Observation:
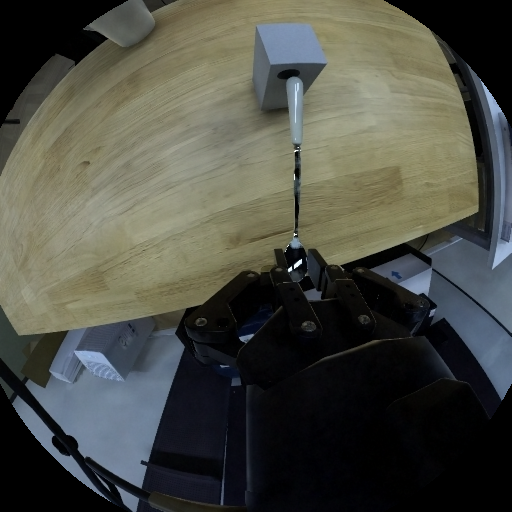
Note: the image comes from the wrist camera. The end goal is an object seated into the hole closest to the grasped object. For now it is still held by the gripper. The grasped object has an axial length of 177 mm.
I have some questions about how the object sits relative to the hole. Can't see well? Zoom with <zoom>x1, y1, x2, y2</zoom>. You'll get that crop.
<zoom>240, 40, 340, 140</zoom>
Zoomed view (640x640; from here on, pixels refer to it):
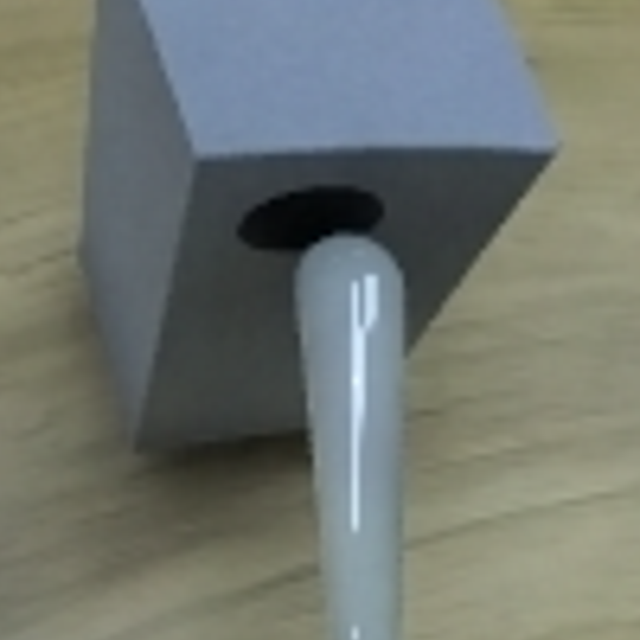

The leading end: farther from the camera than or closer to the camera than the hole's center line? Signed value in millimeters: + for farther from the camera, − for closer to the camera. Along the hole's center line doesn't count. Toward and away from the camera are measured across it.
2.7

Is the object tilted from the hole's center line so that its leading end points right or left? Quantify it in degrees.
11.4° right
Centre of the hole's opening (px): [311, 220]
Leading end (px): [346, 238]
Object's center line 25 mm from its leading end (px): [356, 401]
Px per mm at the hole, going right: 7.9
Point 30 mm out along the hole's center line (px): [371, 415]
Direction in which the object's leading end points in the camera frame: [-0.02, -0.92, -0.40]
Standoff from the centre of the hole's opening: 2.5 mm
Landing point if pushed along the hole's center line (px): [341, 223]
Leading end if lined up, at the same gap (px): [316, 235]
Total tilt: 11.5°
